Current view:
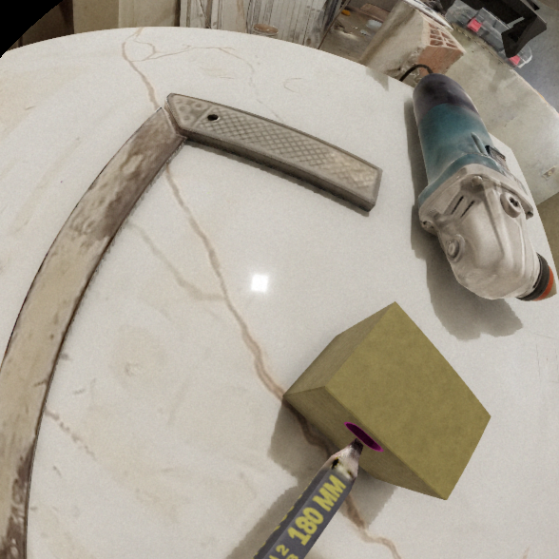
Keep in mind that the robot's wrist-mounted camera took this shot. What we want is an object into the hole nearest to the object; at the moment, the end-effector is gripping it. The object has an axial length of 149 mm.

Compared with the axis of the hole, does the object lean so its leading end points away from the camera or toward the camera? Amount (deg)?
Away, 16°
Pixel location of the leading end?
(359, 442)
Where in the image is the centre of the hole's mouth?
(363, 437)
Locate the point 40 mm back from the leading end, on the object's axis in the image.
(299, 528)
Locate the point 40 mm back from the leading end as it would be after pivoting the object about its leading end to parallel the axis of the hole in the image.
(293, 525)
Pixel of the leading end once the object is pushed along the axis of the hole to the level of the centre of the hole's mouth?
(361, 439)
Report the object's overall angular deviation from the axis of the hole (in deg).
16°
